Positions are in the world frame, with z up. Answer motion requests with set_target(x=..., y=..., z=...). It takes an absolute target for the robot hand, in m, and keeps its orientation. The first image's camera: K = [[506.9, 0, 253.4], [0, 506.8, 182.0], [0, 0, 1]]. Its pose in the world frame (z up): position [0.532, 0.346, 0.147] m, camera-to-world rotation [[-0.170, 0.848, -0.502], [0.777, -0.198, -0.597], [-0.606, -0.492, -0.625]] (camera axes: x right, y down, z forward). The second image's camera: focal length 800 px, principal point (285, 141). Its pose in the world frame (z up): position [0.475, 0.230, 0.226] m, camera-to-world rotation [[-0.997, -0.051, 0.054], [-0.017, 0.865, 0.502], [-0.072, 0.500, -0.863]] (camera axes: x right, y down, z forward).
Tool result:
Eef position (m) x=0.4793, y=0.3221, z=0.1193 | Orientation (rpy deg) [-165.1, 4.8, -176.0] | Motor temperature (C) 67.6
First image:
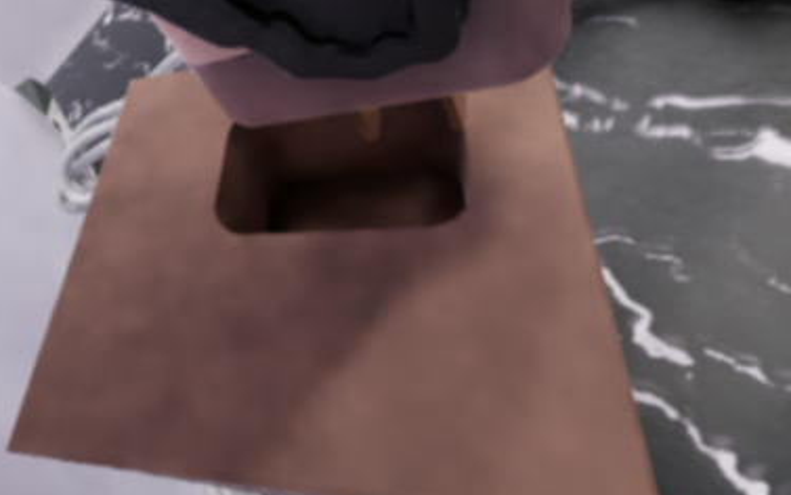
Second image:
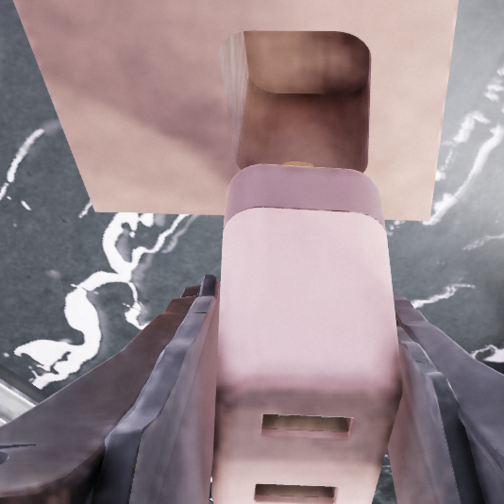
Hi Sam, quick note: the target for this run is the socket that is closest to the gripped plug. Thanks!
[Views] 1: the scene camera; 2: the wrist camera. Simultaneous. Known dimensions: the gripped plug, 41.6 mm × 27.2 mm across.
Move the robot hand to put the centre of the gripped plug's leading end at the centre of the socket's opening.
set_target(x=0.4792, y=0.3062, z=0.1166)
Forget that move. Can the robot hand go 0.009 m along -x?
set_target(x=0.4703, y=0.3221, z=0.1193)
